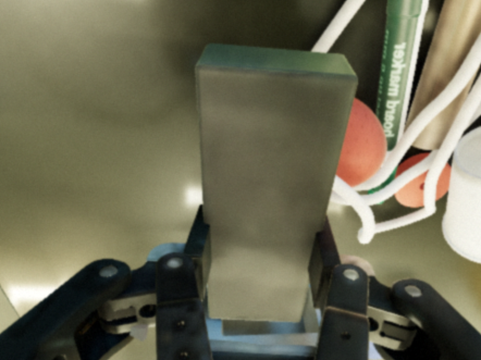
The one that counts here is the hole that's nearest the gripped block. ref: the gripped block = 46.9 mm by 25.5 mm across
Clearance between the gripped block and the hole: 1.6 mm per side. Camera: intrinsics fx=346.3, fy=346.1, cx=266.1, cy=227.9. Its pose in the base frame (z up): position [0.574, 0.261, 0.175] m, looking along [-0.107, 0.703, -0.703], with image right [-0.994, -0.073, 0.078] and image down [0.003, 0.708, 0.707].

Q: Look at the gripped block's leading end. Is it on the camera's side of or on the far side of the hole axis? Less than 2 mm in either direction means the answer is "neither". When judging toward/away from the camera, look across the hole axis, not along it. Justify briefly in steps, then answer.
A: Leading end at [255, 301], hole at [269, 309]
Gap along the axis ≈ 1.3 mm
Pushed straight in, it lands at [255, 302]
Its miss has a component of 5.1 px away from the camera
Scale that way ≈ 1.61 px/mm
Offset = 5.1 / 1.61 = 3.2 mm
Answer: Far side
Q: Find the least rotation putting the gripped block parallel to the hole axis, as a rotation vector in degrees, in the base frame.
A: [-4, 0, 0]
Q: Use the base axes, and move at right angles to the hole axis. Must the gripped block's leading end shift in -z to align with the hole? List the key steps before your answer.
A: Move right ≈ 7.7 mm, along [-0.99, 0.00, 0.17]
Move away from the camera ≈ -3.2 mm, along [-0.17, 0.00, -0.99]
z: 7.7 × 0.17 + -3.2 × -0.99 = 4.5 mm
Answer: No
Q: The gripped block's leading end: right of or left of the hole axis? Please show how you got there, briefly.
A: Leading end at [255, 301], hole at [269, 309]
Gap along the axis ≈ 1.3 mm
Pushed straight in, it lands at [255, 302]
Its miss has a component of 14.5 px left
Scale that way ≈ 1.87 px/mm
Offset = 14.5 / 1.87 = 7.8 mm
Answer: Left
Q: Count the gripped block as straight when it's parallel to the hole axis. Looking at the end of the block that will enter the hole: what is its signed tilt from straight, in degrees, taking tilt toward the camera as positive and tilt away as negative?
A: 4°
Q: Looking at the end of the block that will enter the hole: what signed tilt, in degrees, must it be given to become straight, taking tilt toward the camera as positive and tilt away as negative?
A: -4°
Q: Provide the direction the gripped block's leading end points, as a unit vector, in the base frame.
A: [0.01, 1.00, 0.07]
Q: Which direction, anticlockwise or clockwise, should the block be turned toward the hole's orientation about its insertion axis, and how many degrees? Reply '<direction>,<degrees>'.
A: anticlockwise,5
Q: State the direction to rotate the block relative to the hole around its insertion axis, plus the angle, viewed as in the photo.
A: counterclockwise, 5°
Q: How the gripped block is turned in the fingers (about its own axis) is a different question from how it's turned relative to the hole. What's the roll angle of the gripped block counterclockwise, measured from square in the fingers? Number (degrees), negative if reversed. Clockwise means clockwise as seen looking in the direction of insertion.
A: 1
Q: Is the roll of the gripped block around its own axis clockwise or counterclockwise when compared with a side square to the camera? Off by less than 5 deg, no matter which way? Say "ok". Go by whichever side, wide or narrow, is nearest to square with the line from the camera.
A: ok
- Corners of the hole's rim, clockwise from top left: [222, 288], [311, 286], [320, 332], [221, 336]
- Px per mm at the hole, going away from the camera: 1.6
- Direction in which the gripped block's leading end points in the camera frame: [-0.08, 0.76, 0.65]
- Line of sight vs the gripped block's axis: 37 deg
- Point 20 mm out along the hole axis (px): [272, 287]
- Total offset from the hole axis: 8.4 mm
